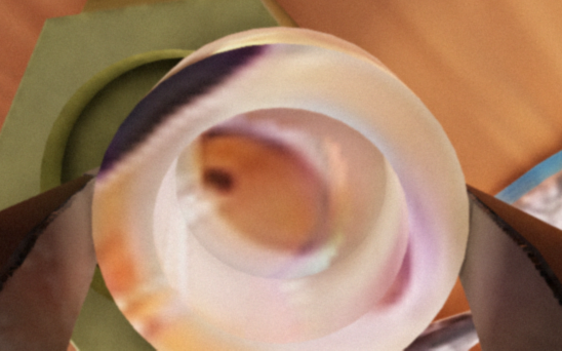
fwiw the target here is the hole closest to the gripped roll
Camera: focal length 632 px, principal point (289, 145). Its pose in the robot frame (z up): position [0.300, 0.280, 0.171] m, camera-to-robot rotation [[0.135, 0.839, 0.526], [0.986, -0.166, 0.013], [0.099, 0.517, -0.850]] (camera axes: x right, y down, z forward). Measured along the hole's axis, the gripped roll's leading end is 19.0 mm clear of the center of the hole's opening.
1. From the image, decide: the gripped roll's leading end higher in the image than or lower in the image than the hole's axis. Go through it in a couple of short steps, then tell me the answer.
Leading end at (281, 183), hole at (173, 182)
Gap along the axis ≈ 19.0 mm
Pushed straight in, it lands at (281, 177)
Its miss has a component of 5.0 px up in the image
Scale that way ≈ 5.27 px/mm
Offset = 5.0 / 5.27 = 0.9 mm
=> higher

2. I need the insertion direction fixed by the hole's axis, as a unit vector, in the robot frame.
[0.52, 0.00, -0.85]

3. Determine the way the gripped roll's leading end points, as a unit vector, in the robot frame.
[0.26, 0.05, -0.96]

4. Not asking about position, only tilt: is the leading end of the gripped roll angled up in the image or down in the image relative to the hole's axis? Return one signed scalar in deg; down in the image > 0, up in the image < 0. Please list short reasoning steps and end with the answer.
Leading end at (281, 183)
10 mm back along its center line: (281, 207)
If it were straight, that would be at (281, 187)
The difference has a component of 19.7 px down in the image
At about 6.93 px/mm, that's 19.7 / 6.93 = 2.8 mm
Its back end leans asin(2.8 / 10) = 16° that way, so its leading end points up in the image
=> -16

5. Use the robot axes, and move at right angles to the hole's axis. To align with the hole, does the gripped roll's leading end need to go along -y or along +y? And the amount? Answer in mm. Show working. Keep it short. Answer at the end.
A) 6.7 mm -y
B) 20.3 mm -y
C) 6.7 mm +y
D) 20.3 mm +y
Move right ≈ -20.3 mm, along [0.14, 0.99, 0.09]
Move down in the image ≈ 1.0 mm, along [0.84, -0.17, 0.52]
y: -20.3 × 0.99 + 1.0 × -0.17 = -20.3 mm
=> B

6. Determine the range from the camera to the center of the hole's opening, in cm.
12.2 cm

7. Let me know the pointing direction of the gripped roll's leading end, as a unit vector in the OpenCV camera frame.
[-0.01, -0.28, 0.96]
